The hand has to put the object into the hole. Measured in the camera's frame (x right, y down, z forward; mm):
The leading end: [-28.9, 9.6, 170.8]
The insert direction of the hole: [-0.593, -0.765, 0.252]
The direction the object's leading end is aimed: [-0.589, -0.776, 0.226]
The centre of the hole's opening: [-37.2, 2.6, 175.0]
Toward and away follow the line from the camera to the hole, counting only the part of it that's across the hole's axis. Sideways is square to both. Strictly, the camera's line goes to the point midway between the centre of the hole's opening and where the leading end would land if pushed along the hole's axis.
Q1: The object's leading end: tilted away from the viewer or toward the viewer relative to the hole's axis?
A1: Toward
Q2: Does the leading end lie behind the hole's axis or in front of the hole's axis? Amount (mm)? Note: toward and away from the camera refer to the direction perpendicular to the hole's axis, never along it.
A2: In front, 1.8 mm
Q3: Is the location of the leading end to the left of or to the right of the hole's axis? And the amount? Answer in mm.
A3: Right, 1.9 mm
